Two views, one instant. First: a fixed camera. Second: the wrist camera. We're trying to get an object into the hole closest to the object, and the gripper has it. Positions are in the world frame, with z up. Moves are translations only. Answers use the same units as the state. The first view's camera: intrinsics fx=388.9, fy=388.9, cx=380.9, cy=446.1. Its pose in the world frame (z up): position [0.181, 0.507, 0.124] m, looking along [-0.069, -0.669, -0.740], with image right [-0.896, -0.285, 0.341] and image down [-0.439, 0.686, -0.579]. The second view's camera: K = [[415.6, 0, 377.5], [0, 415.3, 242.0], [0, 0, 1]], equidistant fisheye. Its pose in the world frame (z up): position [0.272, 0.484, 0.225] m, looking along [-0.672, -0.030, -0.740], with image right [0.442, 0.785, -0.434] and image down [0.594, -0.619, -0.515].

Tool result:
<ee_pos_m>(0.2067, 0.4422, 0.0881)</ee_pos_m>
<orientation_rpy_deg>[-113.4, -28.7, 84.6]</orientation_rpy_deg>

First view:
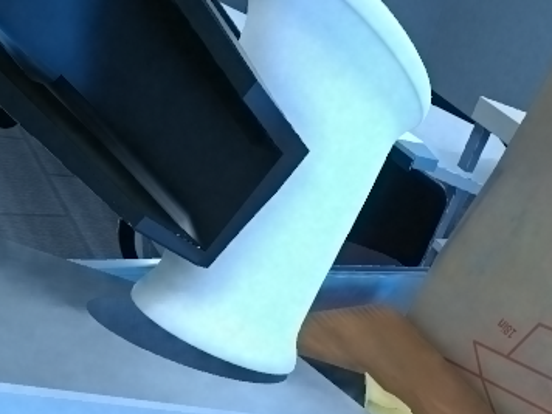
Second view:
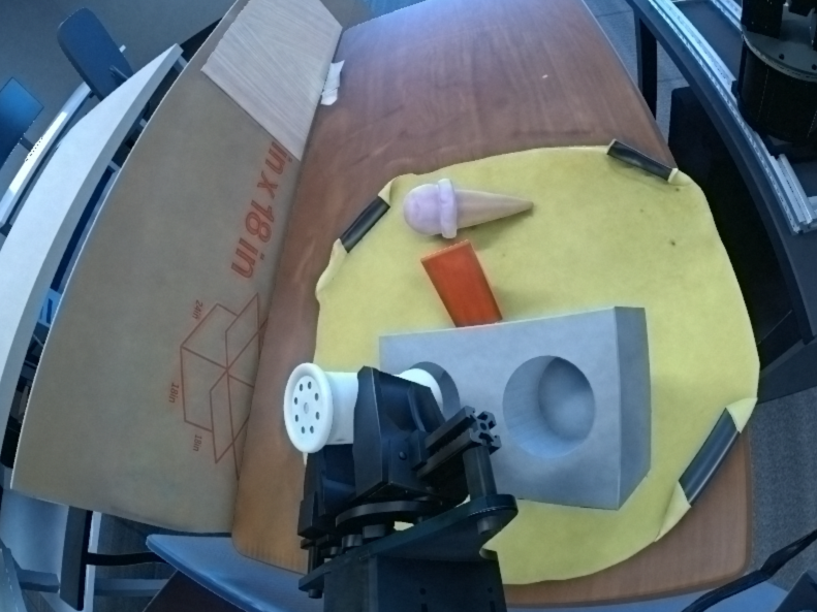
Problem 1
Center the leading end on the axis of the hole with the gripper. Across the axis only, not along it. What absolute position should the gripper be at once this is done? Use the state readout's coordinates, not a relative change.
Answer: (0.2084, 0.4451, 0.0897)
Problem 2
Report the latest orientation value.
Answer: [-113.4, -28.7, 84.6]
